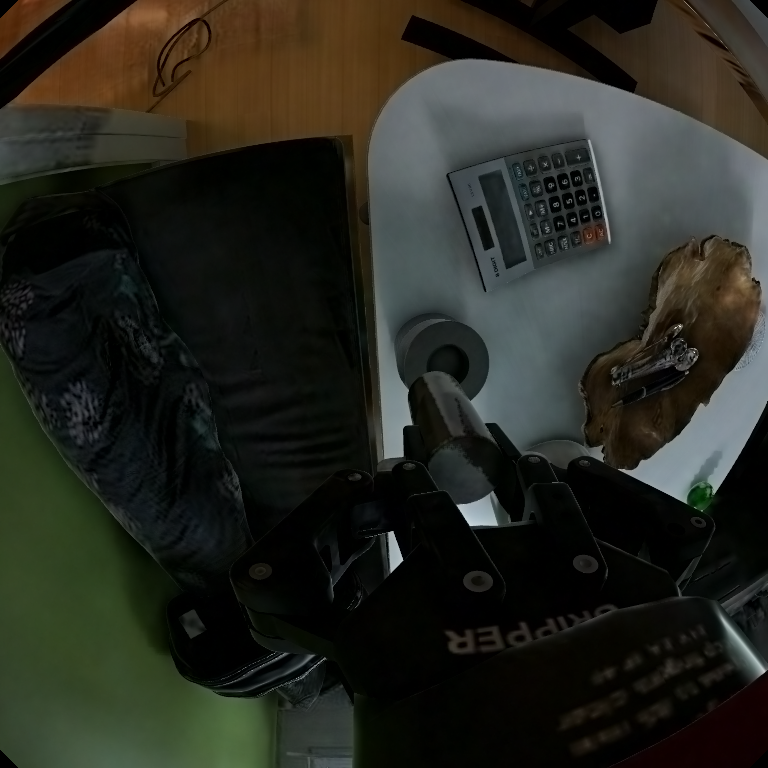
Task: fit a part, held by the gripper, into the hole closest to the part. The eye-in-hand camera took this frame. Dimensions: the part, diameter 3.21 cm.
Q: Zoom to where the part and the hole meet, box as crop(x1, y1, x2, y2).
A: crop(280, 220, 570, 510)
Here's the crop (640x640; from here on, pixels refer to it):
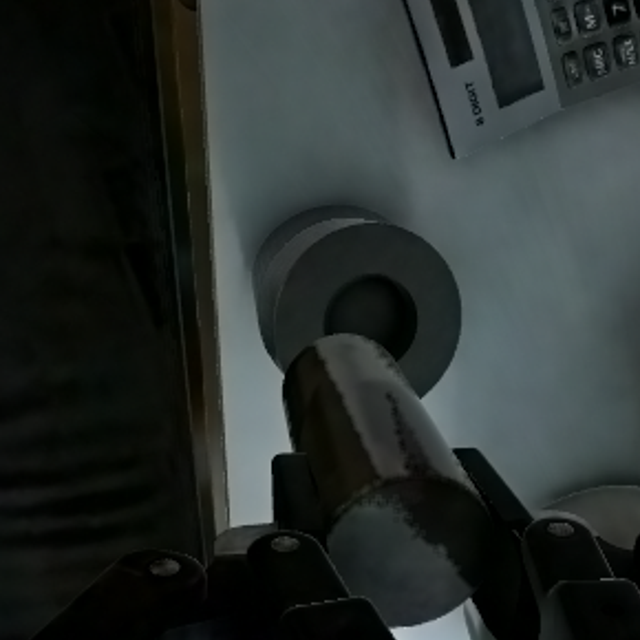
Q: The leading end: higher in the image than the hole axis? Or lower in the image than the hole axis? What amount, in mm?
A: lower, 3 mm
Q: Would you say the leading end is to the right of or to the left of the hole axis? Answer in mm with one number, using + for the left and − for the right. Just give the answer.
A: 34
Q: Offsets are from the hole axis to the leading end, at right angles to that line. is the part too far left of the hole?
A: yes
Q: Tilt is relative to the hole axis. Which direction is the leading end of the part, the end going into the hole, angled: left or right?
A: right
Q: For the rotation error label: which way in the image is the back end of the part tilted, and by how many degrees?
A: Left, 7°
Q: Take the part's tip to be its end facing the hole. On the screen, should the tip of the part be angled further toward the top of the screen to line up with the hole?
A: No
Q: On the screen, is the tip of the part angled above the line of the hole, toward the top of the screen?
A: Yes
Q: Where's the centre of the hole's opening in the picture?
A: (371, 323)
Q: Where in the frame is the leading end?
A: (342, 391)
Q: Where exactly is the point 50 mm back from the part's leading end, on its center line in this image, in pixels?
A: (376, 476)
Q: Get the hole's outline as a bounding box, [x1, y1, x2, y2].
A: [323, 274, 417, 371]
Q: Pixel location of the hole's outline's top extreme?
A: (372, 273)
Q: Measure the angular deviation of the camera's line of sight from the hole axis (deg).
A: 21°
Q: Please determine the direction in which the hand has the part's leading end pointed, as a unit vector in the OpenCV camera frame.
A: [-0.01, -0.32, 0.95]
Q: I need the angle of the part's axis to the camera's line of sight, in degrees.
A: 22°
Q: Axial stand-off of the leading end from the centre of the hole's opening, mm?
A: 80 mm
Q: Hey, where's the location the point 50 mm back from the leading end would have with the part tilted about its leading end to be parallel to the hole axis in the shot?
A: (406, 454)
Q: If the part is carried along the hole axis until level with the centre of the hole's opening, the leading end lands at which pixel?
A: (281, 333)
